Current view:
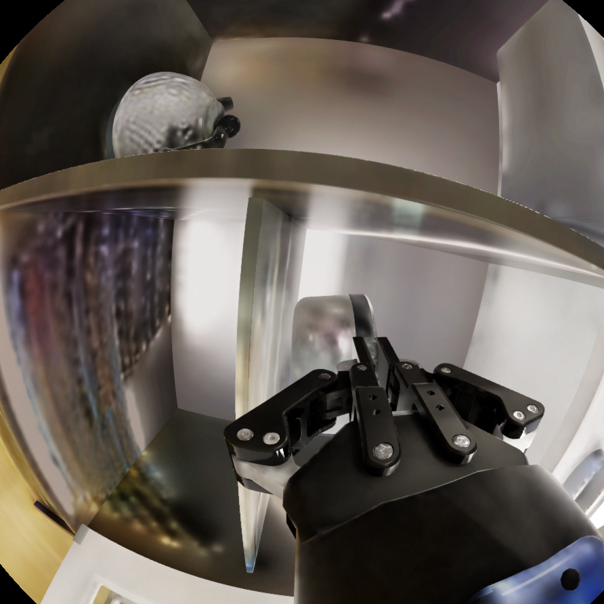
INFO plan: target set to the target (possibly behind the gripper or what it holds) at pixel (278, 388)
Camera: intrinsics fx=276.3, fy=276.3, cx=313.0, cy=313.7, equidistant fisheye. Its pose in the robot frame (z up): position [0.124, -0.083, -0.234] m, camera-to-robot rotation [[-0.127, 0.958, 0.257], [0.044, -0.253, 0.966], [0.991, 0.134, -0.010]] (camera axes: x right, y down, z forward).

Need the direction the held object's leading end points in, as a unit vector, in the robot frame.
[0.14, -0.04, -0.99]
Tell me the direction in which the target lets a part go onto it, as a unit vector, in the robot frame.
[0.00, 0.00, -1.00]
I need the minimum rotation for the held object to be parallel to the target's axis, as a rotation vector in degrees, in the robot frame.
[2, 8, 0]
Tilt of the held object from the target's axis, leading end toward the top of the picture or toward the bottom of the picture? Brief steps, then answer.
Leading end at [296, 364]
30 mm back along its center line: [330, 364]
If it were straight, that would be at [330, 369]
The difference has a component of 4.7 px toward the top of the picture
At about 1.14 px/mm, that's 4.7 / 1.14 = 4.1 mm
Its tail end leans asin(4.1 / 30) = 8° that way, so its leading end points toward the bottom of the picture
So: Down
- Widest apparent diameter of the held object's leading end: 122 px
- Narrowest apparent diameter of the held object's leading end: 9 px
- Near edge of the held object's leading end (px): [290, 360]
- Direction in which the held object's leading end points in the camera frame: [-1.00, 0.01, 0.01]
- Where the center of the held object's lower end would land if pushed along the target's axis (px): [280, 362]
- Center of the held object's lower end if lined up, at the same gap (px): [293, 390]
